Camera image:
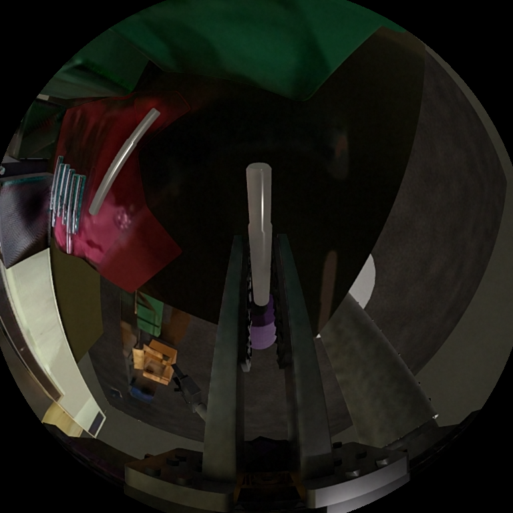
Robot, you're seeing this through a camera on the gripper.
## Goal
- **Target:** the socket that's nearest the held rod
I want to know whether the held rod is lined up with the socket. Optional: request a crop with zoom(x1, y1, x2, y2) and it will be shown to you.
zoom(220, 240, 320, 340)
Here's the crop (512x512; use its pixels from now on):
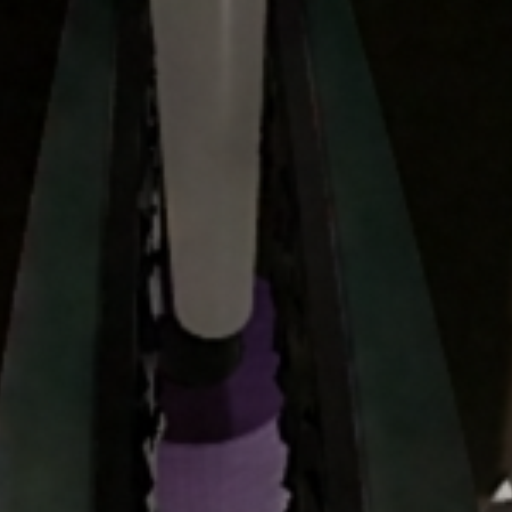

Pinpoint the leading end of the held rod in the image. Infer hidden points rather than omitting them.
(213, 309)

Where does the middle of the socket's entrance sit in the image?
(196, 347)

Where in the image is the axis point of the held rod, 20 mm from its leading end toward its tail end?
(212, 217)

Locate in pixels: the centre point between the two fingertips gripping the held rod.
(209, 73)

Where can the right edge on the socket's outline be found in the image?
(239, 346)

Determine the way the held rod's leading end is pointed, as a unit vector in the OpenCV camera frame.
[0.03, 0.68, 0.73]

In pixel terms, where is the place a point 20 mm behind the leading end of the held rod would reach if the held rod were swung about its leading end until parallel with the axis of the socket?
(212, 203)

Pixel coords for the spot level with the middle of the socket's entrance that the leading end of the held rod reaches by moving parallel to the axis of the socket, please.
(213, 324)

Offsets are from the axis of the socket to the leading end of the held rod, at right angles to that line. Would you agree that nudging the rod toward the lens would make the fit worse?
No

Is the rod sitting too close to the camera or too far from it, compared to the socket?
Too far

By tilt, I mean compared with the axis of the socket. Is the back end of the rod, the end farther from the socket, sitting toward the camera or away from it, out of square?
Toward the camera

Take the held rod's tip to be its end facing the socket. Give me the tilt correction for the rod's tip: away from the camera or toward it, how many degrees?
Toward the camera, 6°

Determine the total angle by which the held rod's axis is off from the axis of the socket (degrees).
6
